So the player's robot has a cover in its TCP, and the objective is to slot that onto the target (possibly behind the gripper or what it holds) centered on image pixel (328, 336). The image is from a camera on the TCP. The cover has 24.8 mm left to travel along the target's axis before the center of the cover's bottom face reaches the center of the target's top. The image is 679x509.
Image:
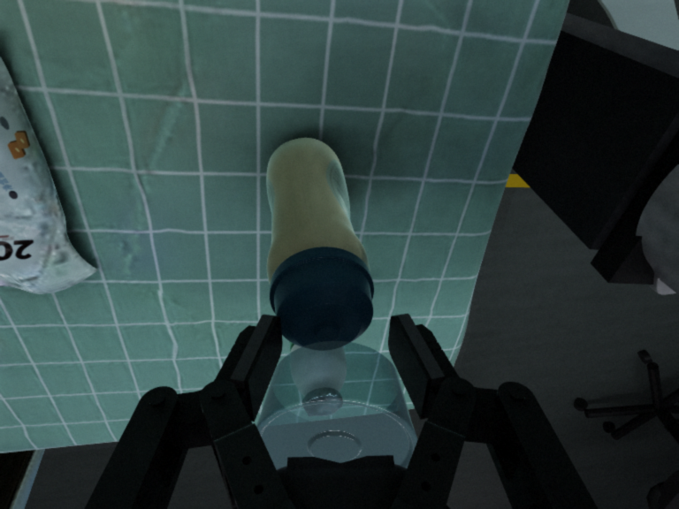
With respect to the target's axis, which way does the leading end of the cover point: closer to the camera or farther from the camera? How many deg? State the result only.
5° farther

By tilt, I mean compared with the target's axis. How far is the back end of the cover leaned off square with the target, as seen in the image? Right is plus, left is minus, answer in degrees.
-8°

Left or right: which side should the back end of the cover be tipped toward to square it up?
Right

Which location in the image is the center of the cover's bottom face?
x=335, y=386

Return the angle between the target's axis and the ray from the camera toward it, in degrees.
50

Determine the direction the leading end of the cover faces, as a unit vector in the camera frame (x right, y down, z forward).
[0.00, -0.56, 0.83]

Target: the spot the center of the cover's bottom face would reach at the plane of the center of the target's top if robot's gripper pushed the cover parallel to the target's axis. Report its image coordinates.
x=328, y=335
